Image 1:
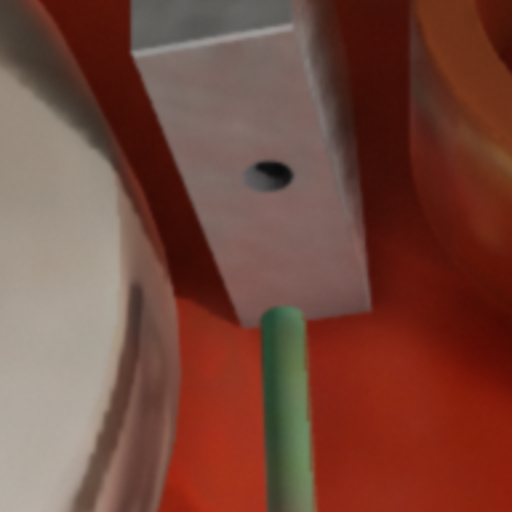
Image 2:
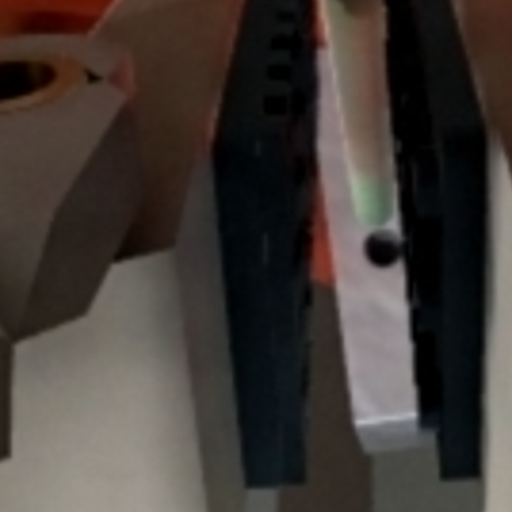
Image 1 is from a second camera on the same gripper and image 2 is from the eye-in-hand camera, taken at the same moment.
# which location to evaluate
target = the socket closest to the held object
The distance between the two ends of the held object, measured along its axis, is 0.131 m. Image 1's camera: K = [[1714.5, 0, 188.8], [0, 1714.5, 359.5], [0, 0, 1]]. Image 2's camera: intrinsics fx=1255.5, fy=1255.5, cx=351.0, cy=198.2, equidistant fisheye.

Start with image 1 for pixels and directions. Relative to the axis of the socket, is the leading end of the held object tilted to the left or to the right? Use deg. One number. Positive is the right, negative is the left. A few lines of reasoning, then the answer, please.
Leading end at x=282, y=318
20 mm back along its center line: x=288, y=434
If it were straight, that would be at x=289, y=440
The difference has a component of 1.3 px to the left
At about 7.19 px/mm, that's 1.3 / 7.19 = 0.2 mm
Its rear end leans asin(0.2 / 20) = 1° that way, so its leading end points to the right
So: 1
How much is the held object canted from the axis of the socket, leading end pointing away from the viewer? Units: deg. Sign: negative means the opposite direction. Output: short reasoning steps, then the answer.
If it were straight, the held object would be seen about 58° from end-on
It's seen about 54° from end-on
Its rear end leans 58 - 54 = 4° toward the viewer, so its leading end points away from the viewer
So: 4
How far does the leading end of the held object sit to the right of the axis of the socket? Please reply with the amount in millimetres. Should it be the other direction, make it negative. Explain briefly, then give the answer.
Leading end at x=282, y=318, socket at x=268, y=176
Gap along the axis ≈ 25.4 mm
Pushed straight in, it lands at x=274, y=177
Its miss has a component of 6.5 px to the right
Scale that way ≈ 6.54 px/mm
Offset = 6.5 / 6.54 = 1.0 mm
So: 1.0
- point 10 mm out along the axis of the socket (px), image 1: x=271, y=230
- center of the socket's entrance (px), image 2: x=383, y=248
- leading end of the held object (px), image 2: x=374, y=208
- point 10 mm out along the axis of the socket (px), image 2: x=382, y=234
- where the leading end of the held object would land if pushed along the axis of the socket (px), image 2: x=378, y=246
